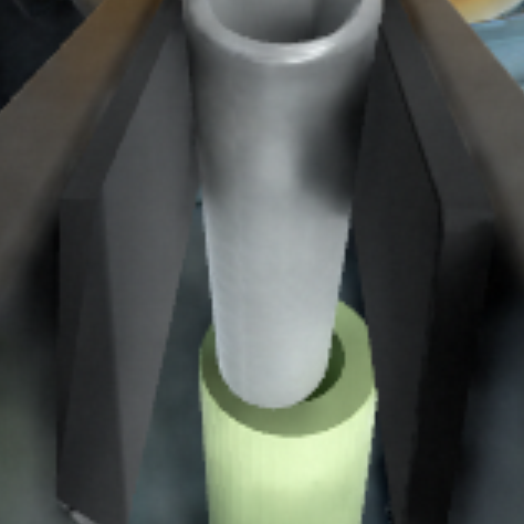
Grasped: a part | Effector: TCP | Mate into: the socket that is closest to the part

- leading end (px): [272, 353]
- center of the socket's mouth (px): [289, 354]
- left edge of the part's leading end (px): [217, 351]
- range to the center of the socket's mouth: 14.4 cm
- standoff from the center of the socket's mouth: 5.2 mm
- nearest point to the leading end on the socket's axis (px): [290, 334]
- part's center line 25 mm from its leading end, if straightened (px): [274, 246]
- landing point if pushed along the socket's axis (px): [272, 373]
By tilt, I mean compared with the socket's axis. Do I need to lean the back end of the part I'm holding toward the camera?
No.
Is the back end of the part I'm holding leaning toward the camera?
Yes.
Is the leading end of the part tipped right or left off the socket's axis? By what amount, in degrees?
1° left
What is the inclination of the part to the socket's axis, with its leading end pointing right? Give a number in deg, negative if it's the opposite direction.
-1
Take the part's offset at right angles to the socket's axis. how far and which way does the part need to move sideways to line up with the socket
2.9 mm right
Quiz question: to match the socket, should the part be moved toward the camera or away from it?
Away from it
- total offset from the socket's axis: 5.0 mm
